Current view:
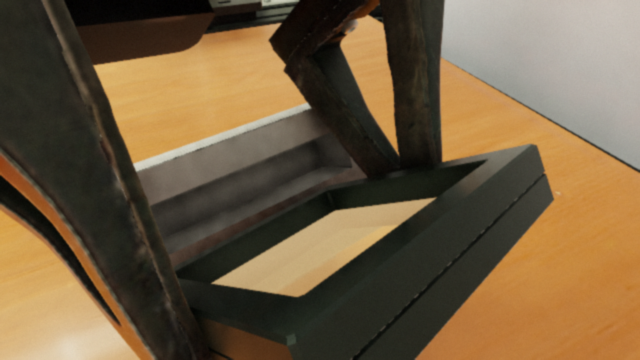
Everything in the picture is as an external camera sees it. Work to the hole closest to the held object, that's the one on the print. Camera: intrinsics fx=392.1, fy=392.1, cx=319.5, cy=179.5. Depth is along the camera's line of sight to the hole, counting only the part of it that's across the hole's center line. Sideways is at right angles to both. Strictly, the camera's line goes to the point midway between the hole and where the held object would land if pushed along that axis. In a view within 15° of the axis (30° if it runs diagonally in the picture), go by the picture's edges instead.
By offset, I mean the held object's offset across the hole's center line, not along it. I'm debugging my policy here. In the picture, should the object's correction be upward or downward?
Upward
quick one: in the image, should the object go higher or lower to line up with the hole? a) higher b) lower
a
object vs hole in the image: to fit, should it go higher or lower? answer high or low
high
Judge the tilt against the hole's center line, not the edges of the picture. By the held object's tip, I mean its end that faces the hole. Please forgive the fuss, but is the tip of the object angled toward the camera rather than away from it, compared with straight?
Yes
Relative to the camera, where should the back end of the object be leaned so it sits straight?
Toward the camera
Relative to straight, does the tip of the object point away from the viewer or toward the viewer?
toward
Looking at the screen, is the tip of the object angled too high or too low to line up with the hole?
Too low
